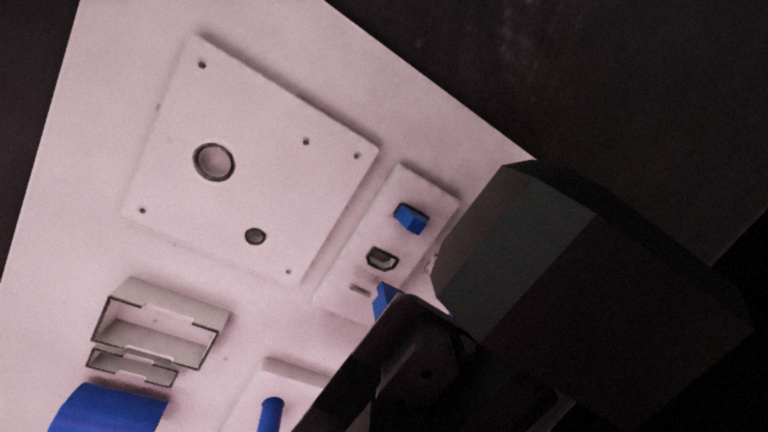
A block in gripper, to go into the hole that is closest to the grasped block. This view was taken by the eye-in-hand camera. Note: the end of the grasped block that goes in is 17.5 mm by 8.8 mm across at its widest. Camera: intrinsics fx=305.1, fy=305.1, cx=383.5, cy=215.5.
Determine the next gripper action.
Roll the block 4° counterclockwise, as seen from its back end. Move the block 6 mm closer to the camera. Then guide it straight in.
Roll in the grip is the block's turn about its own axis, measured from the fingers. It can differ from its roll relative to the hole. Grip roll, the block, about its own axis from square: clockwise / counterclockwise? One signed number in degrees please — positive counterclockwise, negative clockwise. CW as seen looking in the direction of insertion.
-1
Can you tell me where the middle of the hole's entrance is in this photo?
(381, 260)
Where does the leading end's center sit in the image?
(389, 292)
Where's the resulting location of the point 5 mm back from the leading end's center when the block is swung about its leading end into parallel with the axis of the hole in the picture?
(390, 297)
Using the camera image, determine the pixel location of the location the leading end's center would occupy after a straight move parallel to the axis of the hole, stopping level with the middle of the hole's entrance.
(382, 266)
